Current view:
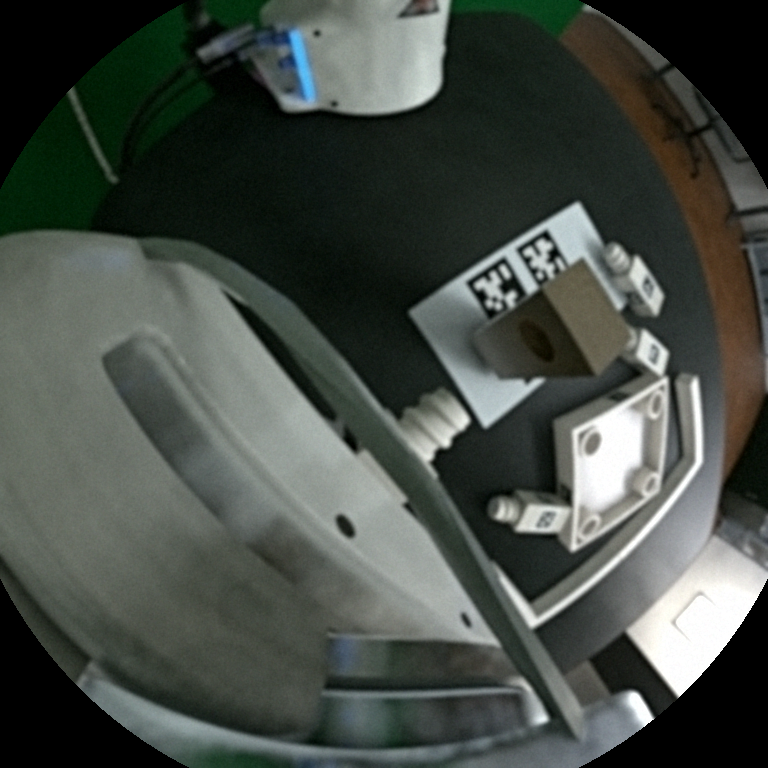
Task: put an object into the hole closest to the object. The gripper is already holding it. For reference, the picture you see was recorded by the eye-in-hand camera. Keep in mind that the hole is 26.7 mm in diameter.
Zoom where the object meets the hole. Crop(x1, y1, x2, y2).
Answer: crop(330, 220, 690, 580)
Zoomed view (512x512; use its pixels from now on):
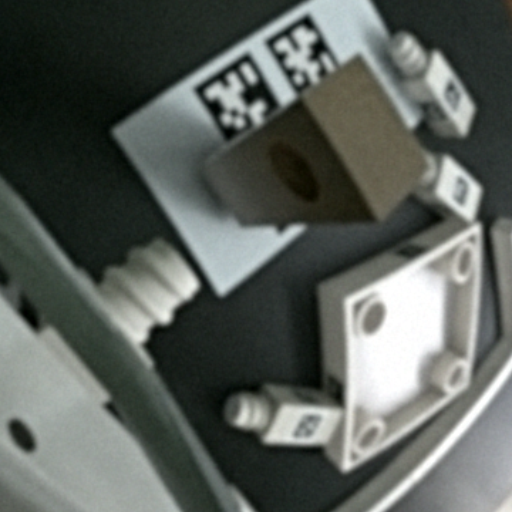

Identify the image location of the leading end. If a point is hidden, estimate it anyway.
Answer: (178,262)

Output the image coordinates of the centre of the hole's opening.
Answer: (293,172)

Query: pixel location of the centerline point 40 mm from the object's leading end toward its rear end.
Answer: (77,342)

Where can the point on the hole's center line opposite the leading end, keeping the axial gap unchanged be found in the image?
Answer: (175,264)

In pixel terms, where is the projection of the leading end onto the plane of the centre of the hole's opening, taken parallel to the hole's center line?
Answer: (302,165)

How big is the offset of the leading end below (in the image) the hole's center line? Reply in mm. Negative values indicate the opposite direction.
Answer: 0.0

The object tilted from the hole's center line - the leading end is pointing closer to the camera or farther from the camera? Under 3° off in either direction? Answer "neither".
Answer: neither

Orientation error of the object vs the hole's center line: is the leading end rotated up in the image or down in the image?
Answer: up

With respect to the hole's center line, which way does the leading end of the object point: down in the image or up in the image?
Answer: up

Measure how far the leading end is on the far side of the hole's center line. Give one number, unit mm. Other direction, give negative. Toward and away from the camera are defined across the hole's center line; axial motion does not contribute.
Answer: -8.6

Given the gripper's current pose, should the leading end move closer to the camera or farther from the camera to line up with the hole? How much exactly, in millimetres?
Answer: farther, 8.6 mm
